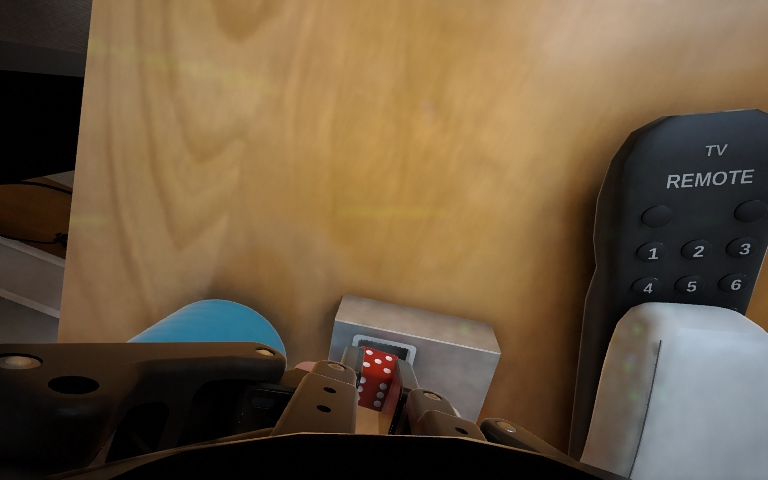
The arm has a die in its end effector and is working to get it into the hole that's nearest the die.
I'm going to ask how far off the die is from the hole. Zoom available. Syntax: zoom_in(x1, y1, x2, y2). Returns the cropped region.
zoom_in(320, 320, 440, 440)
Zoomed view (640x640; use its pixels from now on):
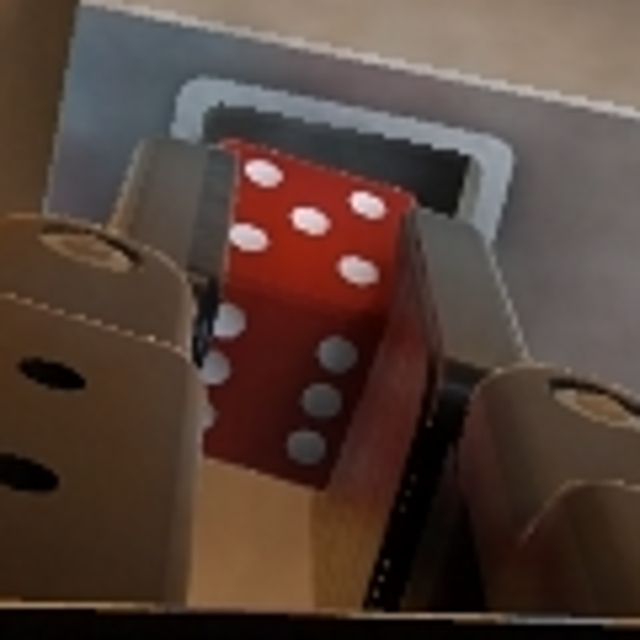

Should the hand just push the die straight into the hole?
Not yet. Swing the die's back end 3.4° away from the camera, pivoting on its leading end. Roll it 4.8° counterclockwise, as seen from its back end. Shift the die 0.0023 m away from the camera. Then guide it straight in.

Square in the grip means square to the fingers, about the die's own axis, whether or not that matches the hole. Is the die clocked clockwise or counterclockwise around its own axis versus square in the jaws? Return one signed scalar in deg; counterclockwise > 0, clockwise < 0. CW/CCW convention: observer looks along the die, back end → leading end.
1.2

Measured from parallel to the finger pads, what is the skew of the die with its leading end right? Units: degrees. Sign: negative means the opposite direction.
0.5
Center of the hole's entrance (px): [319, 245]
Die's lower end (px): [293, 245]
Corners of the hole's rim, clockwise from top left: [204, 98], [488, 157], [429, 384], [158, 328]
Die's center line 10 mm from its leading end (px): [276, 332]
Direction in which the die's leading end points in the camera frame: [0.09, -0.27, 0.96]
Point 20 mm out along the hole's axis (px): [293, 441]
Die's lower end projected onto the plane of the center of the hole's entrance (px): [297, 215]
